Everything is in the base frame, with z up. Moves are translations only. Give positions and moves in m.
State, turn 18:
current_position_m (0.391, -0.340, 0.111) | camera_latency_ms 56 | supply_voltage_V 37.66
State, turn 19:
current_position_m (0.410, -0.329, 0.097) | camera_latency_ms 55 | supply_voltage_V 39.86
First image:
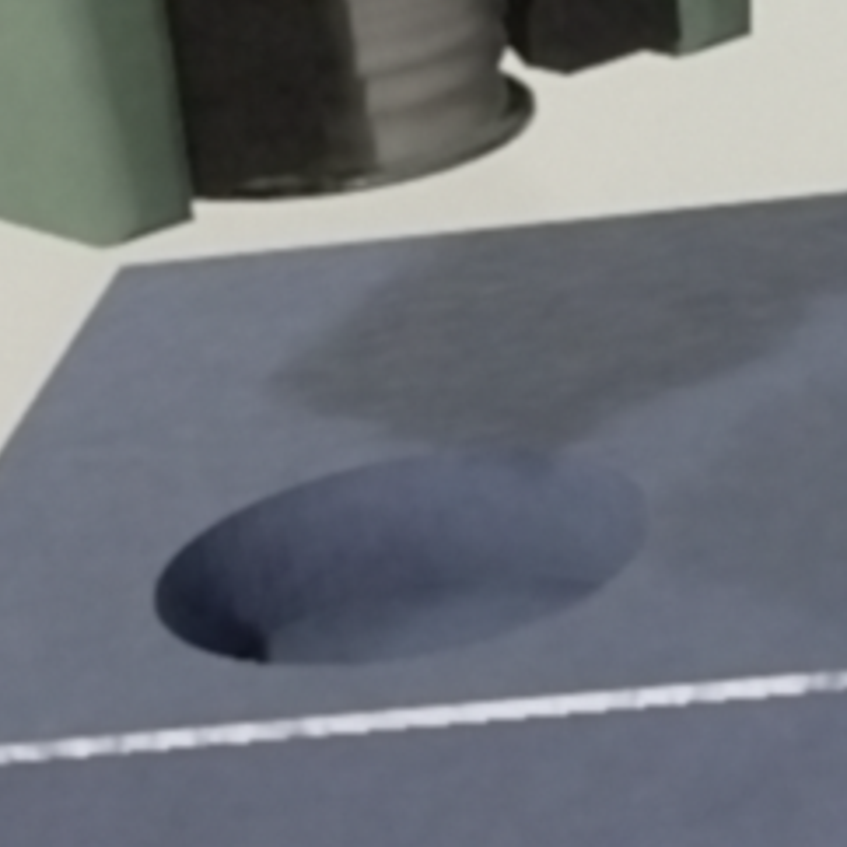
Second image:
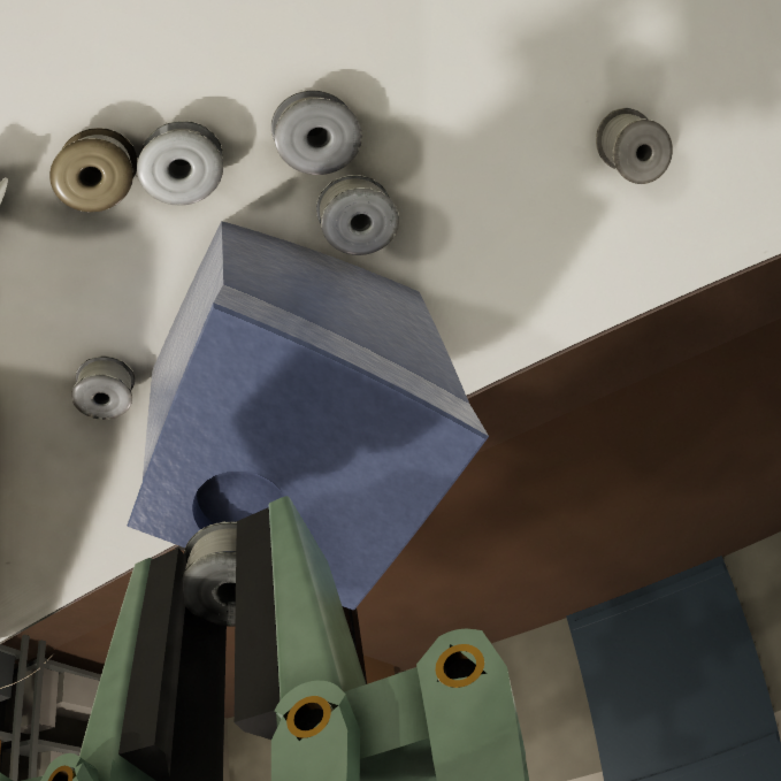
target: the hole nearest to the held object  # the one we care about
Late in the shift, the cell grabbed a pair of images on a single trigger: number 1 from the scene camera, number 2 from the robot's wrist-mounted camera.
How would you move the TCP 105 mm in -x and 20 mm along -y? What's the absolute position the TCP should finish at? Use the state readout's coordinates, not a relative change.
(0.305, -0.349, 0.097)

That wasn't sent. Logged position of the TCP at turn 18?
(0.391, -0.340, 0.111)
